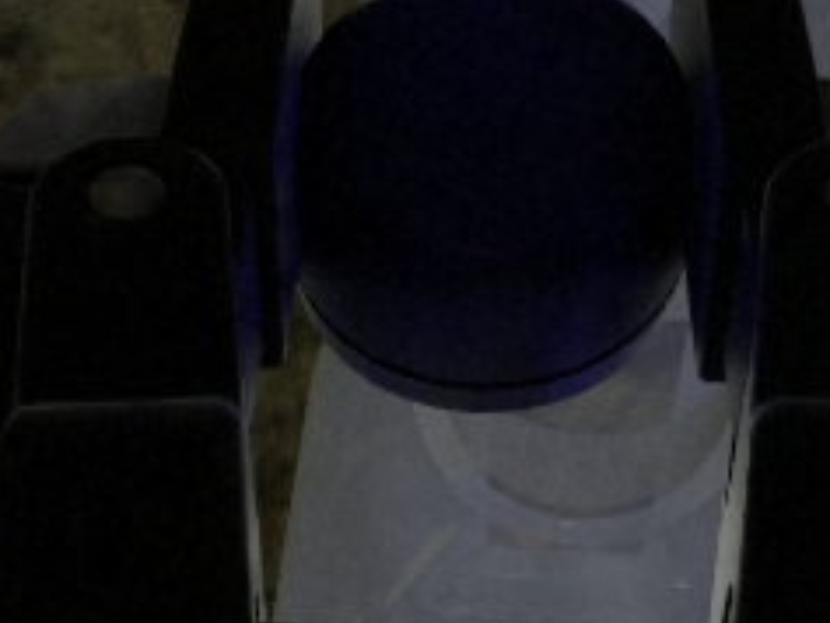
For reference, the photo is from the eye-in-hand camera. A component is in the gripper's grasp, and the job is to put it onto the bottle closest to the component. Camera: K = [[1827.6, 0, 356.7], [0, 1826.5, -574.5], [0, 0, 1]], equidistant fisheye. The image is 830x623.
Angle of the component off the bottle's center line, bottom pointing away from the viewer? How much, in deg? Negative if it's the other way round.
-7

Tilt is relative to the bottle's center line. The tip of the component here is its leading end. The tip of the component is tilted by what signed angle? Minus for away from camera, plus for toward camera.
+7°
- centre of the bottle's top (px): (599, 292)
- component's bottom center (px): (489, 249)
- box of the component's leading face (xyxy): [296, 102, 685, 414]
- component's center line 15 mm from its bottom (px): (489, 134)
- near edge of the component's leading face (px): (474, 415)
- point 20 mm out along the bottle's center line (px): (612, 171)
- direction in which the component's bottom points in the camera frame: [0.05, 0.87, 0.49]
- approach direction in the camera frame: [0.05, 0.81, 0.58]
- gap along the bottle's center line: 7 mm
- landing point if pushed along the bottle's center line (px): (489, 287)
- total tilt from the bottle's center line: 7°
